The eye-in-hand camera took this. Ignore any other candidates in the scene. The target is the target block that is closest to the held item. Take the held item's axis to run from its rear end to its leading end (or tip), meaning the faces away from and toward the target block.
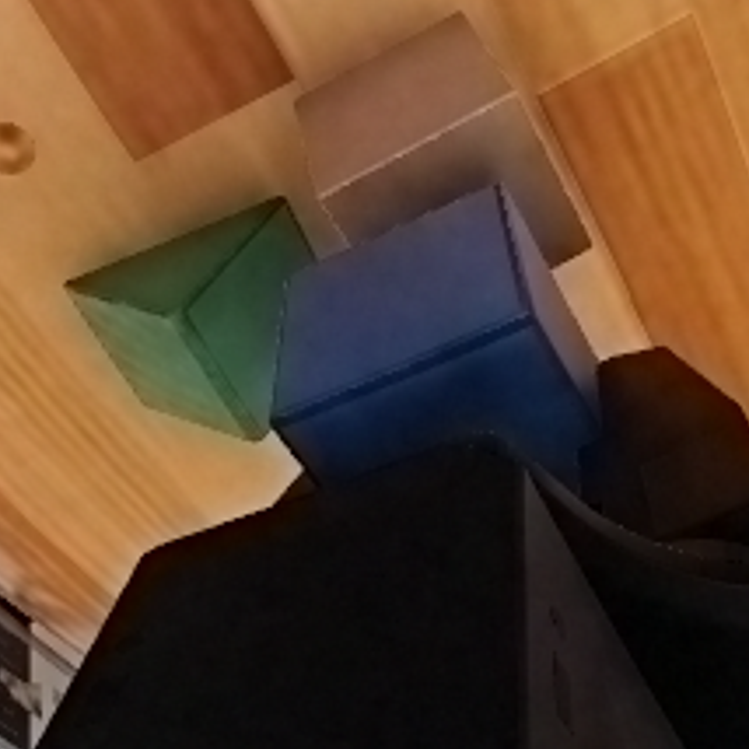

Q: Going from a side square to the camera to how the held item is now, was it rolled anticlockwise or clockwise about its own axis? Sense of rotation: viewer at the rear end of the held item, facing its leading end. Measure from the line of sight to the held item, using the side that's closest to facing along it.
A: Anticlockwise
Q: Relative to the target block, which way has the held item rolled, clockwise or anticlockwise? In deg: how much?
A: 0.1 deg clockwise
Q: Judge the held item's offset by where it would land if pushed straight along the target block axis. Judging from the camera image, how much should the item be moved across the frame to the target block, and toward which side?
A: 5.6 mm toward the right
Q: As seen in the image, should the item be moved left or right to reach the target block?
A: Right
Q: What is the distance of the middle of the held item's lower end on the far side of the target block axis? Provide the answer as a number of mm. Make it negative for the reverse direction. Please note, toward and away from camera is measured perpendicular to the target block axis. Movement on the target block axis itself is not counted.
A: 15.1
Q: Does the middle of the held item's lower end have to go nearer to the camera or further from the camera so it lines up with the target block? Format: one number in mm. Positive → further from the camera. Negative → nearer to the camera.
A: -15.1
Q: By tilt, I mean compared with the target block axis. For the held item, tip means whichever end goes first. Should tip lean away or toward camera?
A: toward
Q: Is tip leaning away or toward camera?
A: away
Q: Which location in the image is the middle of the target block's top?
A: (464, 226)
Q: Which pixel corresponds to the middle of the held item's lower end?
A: (498, 403)
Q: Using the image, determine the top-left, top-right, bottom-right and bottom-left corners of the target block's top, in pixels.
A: (313, 198), (518, 88), (599, 249), (415, 348)
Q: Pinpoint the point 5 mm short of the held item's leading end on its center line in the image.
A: (502, 427)
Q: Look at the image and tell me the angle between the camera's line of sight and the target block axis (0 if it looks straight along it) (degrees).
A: 36.1
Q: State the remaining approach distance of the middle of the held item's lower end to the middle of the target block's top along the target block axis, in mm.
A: 18.3 mm
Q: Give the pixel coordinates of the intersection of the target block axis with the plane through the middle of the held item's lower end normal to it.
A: (502, 306)
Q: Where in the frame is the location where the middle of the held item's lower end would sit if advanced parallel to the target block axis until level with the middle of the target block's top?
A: (462, 320)
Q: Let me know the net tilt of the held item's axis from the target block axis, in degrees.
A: 11.1
